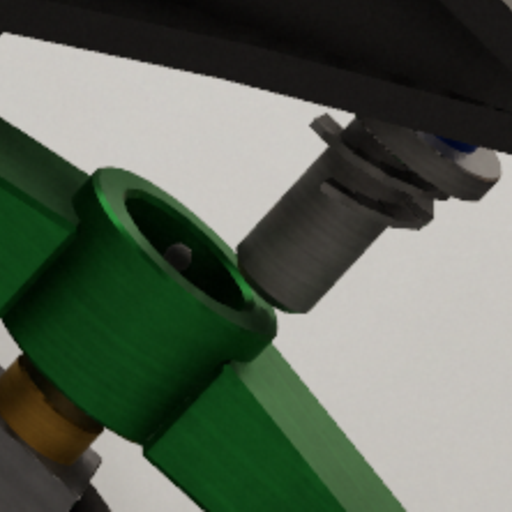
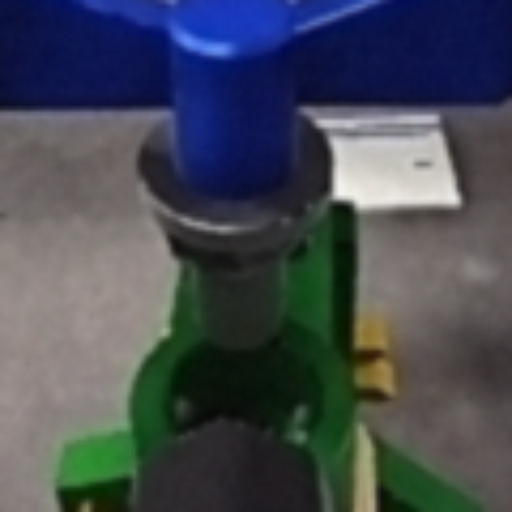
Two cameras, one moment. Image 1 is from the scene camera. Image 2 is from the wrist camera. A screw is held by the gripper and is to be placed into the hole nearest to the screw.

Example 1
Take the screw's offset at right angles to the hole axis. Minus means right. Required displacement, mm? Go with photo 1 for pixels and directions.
9.9 mm

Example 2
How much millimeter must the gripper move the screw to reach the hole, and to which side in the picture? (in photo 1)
9.9 mm to the left

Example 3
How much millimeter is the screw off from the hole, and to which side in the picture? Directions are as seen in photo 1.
9.9 mm to the right
